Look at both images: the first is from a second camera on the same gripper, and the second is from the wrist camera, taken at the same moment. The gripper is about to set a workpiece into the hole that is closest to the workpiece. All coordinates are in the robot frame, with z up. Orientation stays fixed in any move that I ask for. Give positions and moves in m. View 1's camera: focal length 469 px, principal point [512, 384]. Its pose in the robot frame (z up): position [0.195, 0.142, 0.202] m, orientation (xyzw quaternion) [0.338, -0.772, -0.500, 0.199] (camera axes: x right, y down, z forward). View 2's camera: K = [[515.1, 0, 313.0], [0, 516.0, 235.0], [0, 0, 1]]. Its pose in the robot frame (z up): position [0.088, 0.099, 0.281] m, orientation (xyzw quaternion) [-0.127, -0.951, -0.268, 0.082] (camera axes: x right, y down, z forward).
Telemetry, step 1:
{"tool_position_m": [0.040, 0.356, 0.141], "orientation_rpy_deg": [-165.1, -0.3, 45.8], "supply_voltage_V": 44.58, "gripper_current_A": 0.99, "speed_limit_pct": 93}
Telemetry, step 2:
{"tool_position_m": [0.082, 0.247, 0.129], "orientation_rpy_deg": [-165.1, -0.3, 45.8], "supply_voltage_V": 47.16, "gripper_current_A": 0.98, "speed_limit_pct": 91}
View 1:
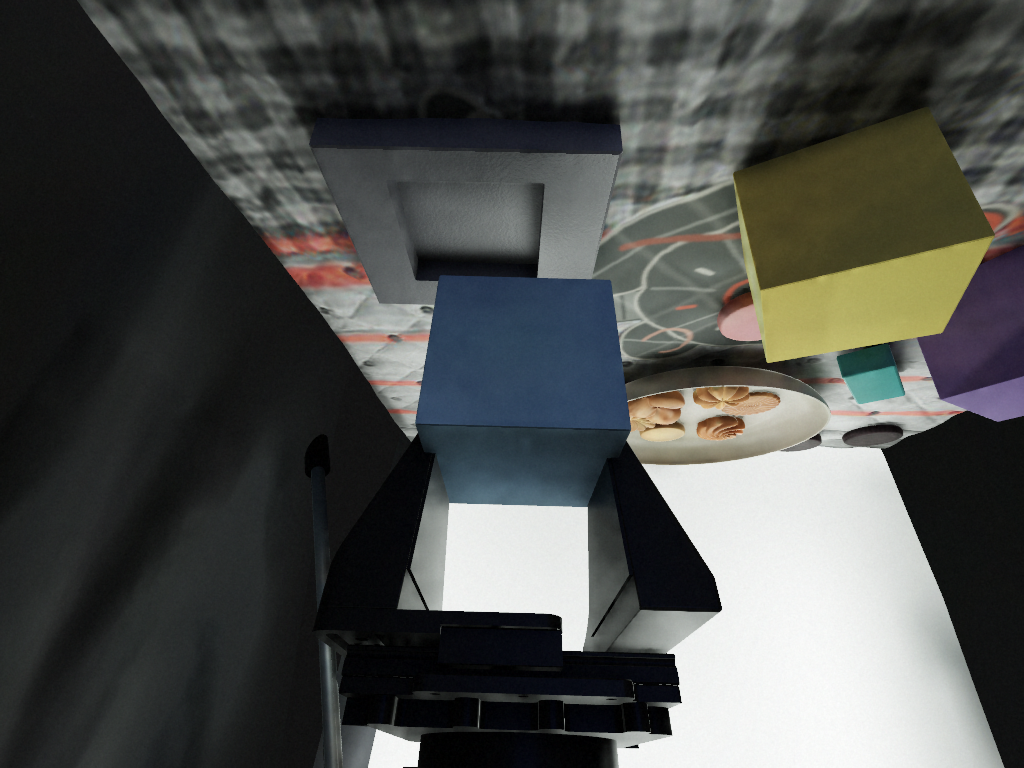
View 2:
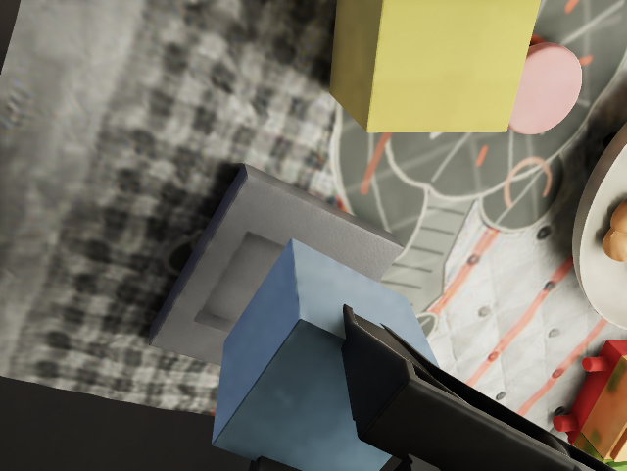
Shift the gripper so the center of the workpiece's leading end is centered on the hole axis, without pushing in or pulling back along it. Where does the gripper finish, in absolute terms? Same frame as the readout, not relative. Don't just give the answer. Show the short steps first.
Now at [0.082, 0.247, 0.129]
Move by [0.017, 0.016, 0.000]
x: 0.082 + 0.017 = 0.099
y: 0.247 + 0.016 = 0.263
z: 0.129 + 0.000 = 0.129
Answer: [0.099, 0.263, 0.129]
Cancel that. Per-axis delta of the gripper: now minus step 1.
[0.042, -0.109, -0.012]
